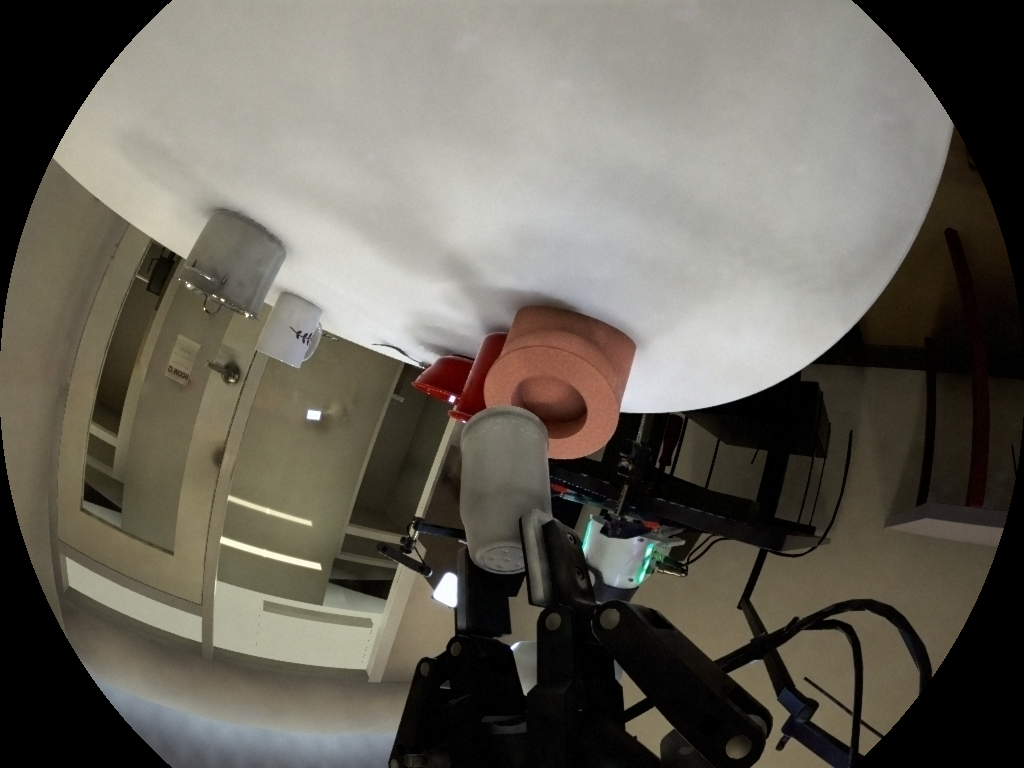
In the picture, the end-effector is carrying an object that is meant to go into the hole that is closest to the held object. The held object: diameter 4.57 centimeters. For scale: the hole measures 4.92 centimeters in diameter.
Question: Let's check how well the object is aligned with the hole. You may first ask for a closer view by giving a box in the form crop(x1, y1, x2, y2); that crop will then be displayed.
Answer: crop(350, 300, 680, 630)
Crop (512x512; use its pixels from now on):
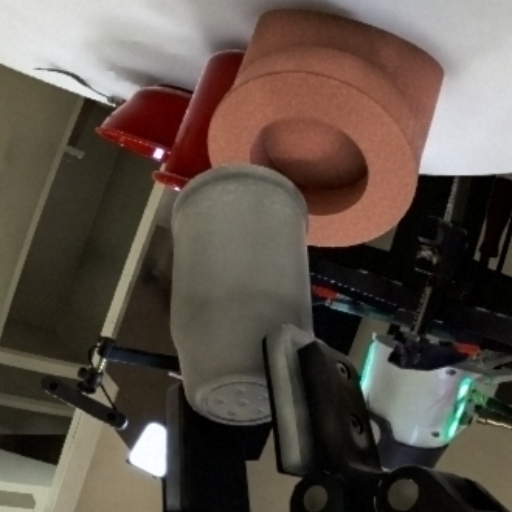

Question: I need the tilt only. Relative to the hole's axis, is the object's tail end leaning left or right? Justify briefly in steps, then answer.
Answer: Leading end at (240, 218)
50 mm back along its center line: (241, 333)
If it were straight, that would be at (176, 333)
The difference has a component of 57.6 px right
At about 3.65 px/mm, that's 57.6 / 3.65 = 15.8 mm
Its tail end leans asin(15.8 / 50) = 18° that way, so its leading end points left
=> right

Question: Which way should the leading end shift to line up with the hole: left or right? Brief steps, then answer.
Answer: Leading end at (240, 218), hole at (307, 169)
Gap along the axis ≈ 42.5 mm
Pushed straight in, it lands at (278, 147)
Its miss has a component of 35.6 px left
Scale that way ≈ 2.52 px/mm
Offset = 35.6 / 2.52 = 14.1 mm
=> right

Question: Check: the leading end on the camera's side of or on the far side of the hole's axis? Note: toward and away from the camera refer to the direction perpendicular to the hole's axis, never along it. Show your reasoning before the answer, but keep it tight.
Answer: Leading end at (240, 218), hole at (307, 169)
Gap along the axis ≈ 42.5 mm
Pushed straight in, it lands at (278, 147)
Its miss has a component of 6.5 px towards the camera
Scale that way ≈ 1.93 px/mm
Offset = 6.5 / 1.93 = 3.4 mm
=> camera's side

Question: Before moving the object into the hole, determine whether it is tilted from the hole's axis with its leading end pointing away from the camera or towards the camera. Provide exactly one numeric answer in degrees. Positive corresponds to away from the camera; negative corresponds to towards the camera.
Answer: 12
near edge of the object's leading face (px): (260, 164)
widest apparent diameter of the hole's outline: 123 px
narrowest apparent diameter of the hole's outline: 94 px
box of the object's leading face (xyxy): [172, 161, 307, 266]
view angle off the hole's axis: 41°
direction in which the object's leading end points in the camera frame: [-0.02, -0.50, 0.87]
